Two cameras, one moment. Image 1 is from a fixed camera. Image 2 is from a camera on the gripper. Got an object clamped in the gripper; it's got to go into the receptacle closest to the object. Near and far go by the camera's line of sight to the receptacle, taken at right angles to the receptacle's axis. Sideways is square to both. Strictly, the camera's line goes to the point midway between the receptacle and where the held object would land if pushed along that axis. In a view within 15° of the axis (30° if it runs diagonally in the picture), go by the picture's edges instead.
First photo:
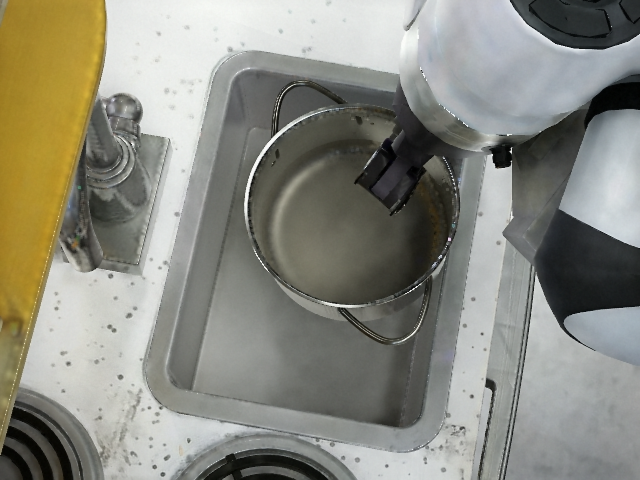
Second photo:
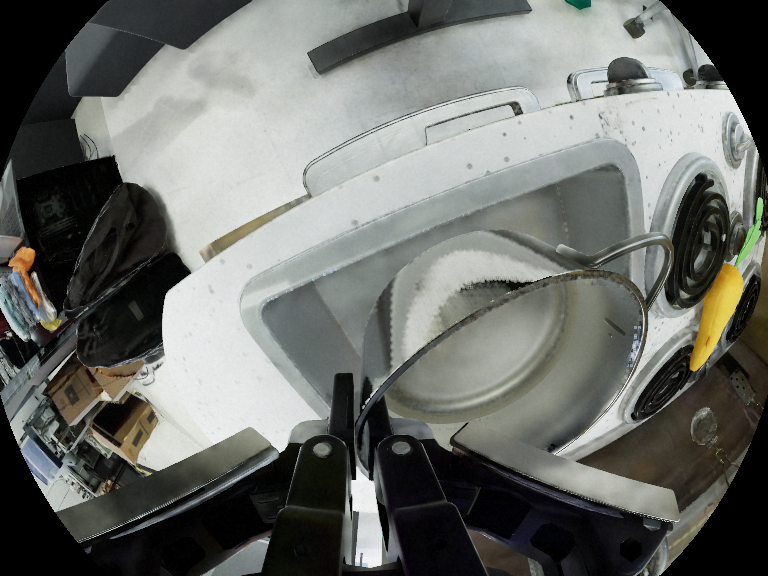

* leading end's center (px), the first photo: (355, 234)
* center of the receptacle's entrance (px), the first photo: (323, 239)
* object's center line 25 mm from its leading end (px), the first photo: (354, 222)
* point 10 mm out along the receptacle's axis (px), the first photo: (323, 233)
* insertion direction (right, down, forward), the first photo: [-0.02, 0.38, 0.93]
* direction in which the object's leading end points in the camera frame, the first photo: [0.06, 0.29, 0.95]
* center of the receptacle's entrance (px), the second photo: (485, 348)
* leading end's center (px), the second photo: (472, 333)
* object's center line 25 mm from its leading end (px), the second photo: (490, 365)
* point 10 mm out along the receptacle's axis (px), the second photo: (489, 359)
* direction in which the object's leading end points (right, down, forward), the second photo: [-0.10, -0.46, 0.88]
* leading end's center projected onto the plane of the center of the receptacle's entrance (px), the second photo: (469, 326)
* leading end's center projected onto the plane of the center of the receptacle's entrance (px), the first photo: (355, 238)
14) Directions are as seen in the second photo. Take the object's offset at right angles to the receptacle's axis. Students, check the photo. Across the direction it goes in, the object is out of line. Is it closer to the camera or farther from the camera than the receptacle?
Closer
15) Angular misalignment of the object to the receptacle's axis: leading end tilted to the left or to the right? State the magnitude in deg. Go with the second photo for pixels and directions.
left, 5 degrees
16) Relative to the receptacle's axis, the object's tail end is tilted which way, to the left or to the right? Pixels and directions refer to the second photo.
right
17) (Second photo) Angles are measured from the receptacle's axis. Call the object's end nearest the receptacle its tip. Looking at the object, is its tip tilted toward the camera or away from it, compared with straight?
toward
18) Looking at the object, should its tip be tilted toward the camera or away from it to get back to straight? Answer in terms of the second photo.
away
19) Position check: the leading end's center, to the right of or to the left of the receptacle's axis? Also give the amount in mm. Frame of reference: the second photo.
left, 3.3 mm
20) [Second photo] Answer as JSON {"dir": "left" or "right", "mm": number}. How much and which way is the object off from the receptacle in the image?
{"dir": "left", "mm": 3.3}
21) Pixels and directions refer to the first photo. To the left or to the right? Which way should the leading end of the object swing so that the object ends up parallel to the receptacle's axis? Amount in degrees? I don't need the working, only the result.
left, 4 degrees
